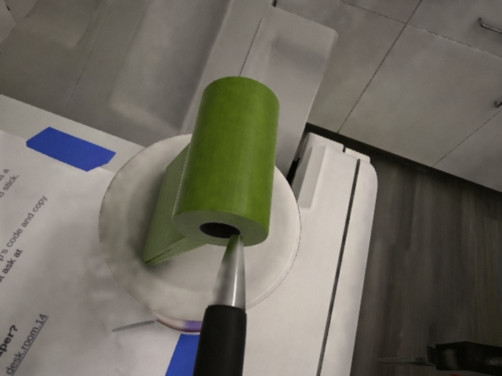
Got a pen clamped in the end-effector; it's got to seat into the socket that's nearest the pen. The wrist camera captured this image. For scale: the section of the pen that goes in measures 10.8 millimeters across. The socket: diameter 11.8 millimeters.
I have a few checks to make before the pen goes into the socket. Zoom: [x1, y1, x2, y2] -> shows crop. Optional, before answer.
[110, 136, 350, 376]
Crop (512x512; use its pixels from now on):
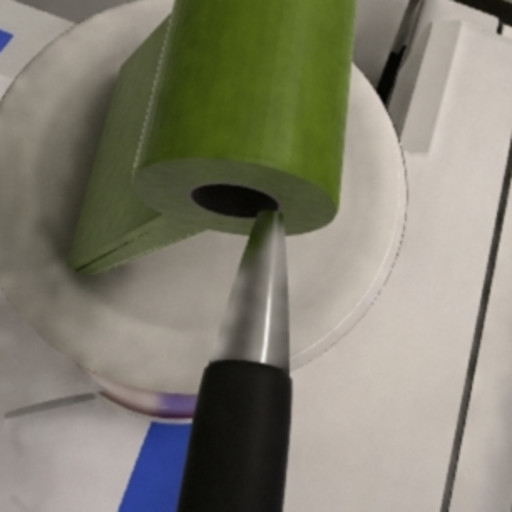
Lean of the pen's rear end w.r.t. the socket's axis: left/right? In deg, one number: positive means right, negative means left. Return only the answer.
-0.2
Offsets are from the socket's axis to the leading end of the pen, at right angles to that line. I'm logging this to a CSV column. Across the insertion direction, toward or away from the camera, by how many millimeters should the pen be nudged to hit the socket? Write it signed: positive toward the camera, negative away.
-4.6
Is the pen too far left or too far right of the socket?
right
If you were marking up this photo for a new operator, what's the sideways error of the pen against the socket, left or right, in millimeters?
Right, 4.9 mm
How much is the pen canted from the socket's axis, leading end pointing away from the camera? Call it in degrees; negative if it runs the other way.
4.2
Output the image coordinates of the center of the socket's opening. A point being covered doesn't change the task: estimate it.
(234, 201)
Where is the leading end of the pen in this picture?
(270, 215)
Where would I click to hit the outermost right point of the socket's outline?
(278, 208)
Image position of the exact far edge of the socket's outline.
(233, 216)
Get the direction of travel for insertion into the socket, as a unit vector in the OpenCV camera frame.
[0.11, -0.87, 0.48]
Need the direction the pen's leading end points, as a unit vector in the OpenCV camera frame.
[0.10, -0.83, 0.54]
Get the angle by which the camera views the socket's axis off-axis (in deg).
69.5°
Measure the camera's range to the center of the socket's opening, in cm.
9.5 cm
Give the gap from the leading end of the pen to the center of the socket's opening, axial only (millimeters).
2.8 mm
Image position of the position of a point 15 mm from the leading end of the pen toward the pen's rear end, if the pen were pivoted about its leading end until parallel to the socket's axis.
(254, 337)
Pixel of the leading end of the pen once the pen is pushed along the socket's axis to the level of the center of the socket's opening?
(273, 194)
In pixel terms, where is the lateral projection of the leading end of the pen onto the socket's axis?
(231, 222)
